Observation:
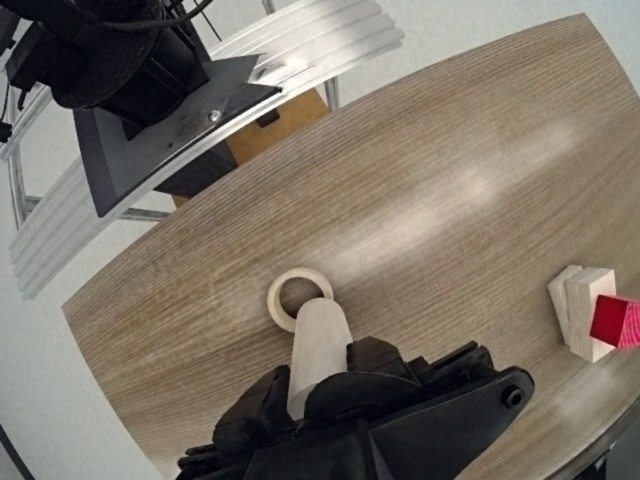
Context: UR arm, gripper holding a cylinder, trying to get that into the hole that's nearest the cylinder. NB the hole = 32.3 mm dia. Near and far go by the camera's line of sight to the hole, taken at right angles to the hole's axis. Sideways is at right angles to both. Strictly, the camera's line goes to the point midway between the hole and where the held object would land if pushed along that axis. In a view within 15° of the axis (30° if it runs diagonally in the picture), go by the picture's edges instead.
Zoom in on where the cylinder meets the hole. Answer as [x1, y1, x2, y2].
[230, 250, 400, 420]
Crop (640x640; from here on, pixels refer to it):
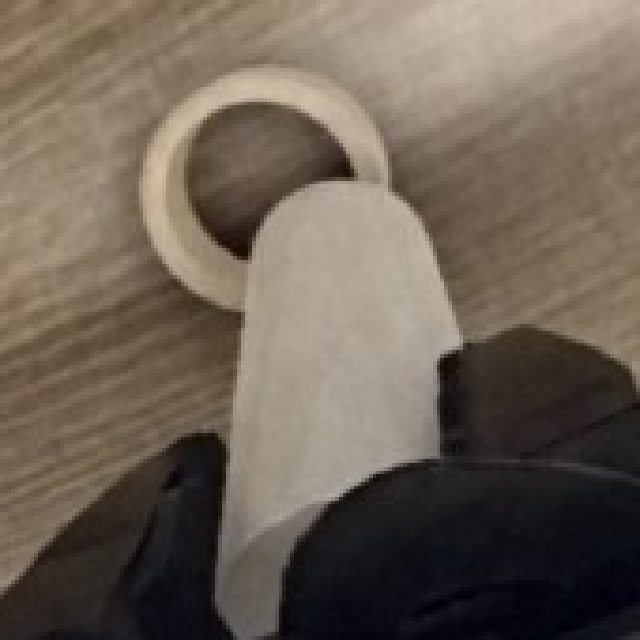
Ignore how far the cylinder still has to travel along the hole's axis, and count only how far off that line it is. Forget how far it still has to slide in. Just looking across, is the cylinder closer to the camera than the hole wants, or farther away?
farther away
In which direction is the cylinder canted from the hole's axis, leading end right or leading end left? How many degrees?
left, 9 deg
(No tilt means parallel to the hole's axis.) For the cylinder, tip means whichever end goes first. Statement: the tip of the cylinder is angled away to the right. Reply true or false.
false
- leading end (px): (341, 264)
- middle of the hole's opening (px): (260, 198)
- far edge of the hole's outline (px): (218, 281)
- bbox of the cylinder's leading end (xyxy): [251, 179, 431, 345]
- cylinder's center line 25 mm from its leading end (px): (347, 326)
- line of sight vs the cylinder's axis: 21 deg
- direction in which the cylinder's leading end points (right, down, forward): [-0.03, -0.10, 0.99]
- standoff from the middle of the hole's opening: 3 mm
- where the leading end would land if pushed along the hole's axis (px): (343, 259)
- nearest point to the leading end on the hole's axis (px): (257, 202)
